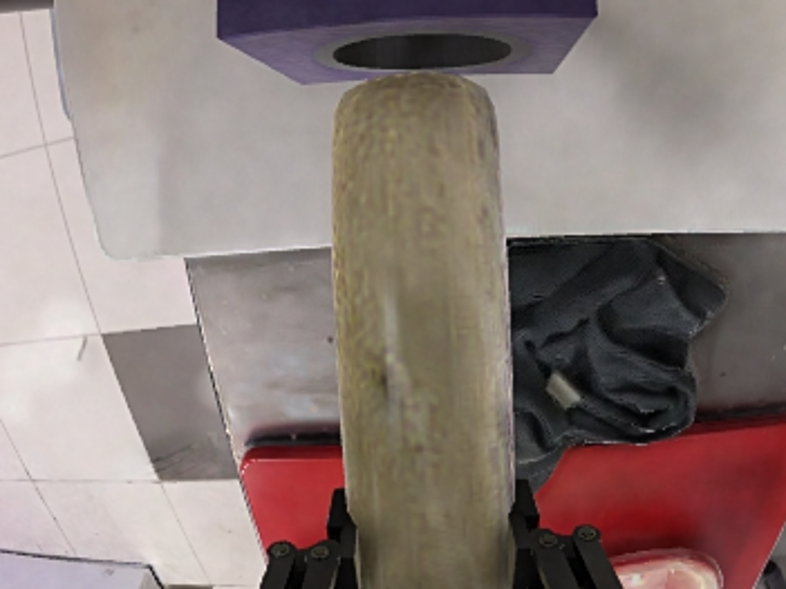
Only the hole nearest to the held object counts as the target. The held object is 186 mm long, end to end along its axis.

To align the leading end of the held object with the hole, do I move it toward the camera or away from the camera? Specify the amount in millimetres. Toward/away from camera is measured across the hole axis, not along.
Unclear from this view: somewhere between 3.0 mm toward and 10.0 mm away. I'd look again from closer, or from another side.

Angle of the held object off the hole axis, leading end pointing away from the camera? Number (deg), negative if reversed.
+12

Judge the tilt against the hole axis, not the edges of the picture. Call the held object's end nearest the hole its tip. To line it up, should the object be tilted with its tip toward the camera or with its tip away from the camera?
Tilt it 12° with its tip toward the camera.

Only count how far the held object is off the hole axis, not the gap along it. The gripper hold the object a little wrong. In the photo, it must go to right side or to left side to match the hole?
Right side

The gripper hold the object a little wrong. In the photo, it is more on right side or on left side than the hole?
Left side
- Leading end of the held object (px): (414, 90)
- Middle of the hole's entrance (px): (422, 53)
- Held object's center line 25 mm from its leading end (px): (417, 175)
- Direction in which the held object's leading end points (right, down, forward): [-0.04, -1.00, 0.00]
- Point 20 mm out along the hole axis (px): (424, 123)
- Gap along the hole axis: 10.4 mm
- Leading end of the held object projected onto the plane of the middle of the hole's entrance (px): (413, 54)
